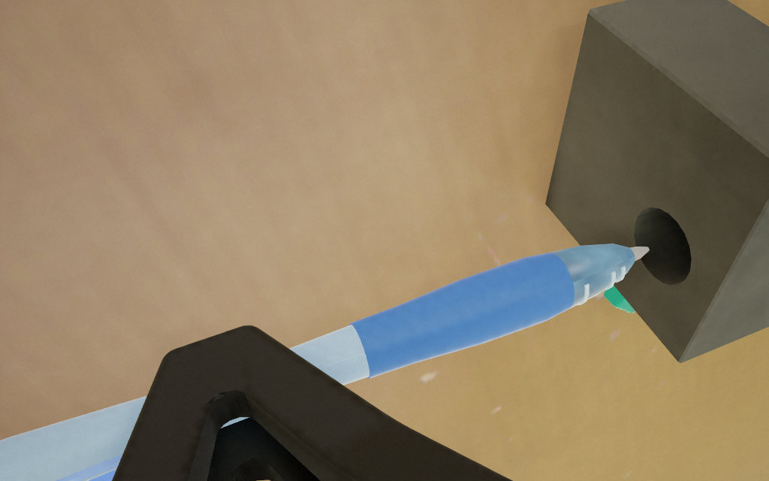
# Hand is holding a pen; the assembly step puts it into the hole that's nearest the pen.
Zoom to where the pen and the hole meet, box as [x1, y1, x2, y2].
[389, 50, 769, 430]
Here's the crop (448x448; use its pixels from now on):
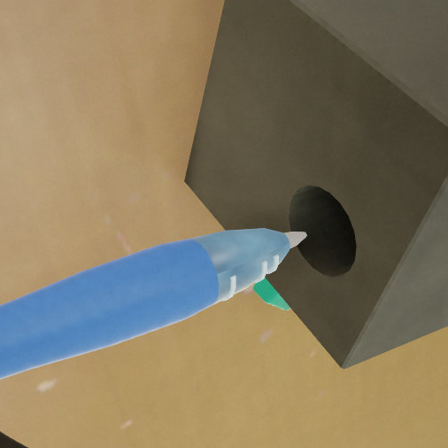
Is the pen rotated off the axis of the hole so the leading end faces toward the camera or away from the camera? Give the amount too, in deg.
toward, 1°
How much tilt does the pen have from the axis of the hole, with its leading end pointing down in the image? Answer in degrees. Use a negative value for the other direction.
0
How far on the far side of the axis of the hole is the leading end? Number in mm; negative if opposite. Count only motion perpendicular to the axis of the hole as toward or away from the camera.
-8
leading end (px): [305, 234]
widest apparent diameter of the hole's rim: 96 px
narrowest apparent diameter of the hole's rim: 59 px
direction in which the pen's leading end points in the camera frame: [0.92, -0.29, 0.25]
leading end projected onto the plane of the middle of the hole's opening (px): [349, 218]
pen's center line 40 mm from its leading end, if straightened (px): [71, 317]
